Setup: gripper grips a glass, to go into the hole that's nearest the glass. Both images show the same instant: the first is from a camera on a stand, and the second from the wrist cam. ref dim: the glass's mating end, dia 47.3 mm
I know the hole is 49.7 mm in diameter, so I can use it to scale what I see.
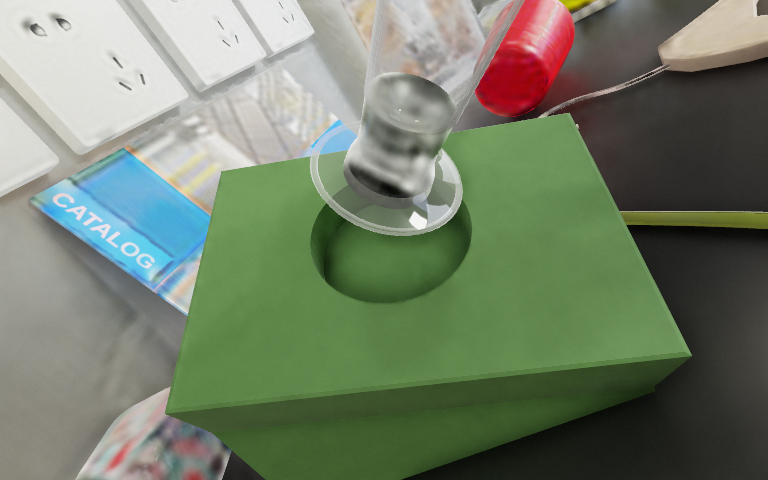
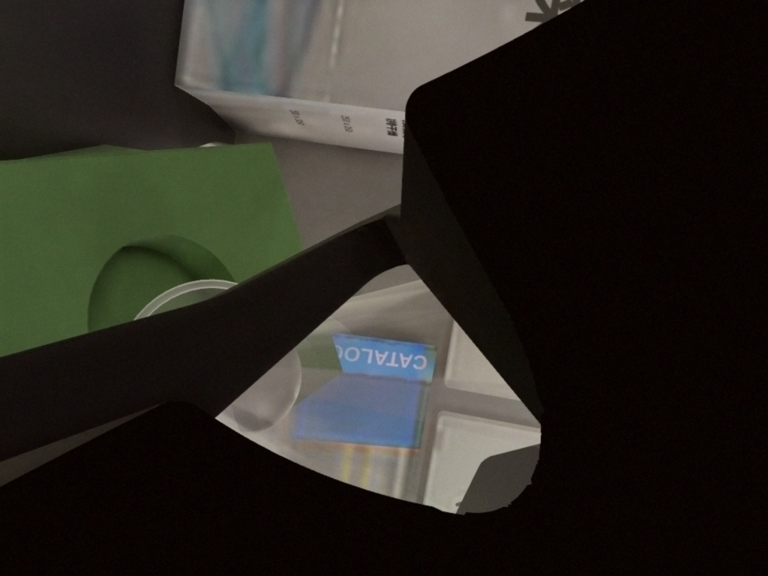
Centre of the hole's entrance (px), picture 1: x=388, y=229
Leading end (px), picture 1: x=388, y=174
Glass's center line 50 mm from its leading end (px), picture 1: x=443, y=9
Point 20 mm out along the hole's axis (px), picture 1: x=377, y=185
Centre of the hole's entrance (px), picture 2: x=178, y=324
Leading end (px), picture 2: x=212, y=370
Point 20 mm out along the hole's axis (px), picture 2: x=228, y=313
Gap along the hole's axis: 9.8 mm
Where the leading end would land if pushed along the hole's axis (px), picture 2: x=188, y=373
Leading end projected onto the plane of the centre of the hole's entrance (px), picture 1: x=392, y=195

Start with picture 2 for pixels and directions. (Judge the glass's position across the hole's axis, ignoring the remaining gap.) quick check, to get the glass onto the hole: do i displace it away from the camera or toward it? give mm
toward the camera, 0.7 mm

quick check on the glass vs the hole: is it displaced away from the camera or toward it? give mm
away from the camera, 0.7 mm

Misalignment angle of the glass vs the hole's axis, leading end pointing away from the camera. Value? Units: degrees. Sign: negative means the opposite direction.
22

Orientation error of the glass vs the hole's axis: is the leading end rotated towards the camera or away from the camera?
Away

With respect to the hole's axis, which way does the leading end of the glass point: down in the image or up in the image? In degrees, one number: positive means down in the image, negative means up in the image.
-5

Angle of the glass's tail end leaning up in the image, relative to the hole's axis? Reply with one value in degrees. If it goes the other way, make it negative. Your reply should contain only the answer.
-5

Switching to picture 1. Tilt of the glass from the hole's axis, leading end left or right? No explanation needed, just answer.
Left

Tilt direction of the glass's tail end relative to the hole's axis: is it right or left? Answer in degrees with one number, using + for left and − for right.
-22
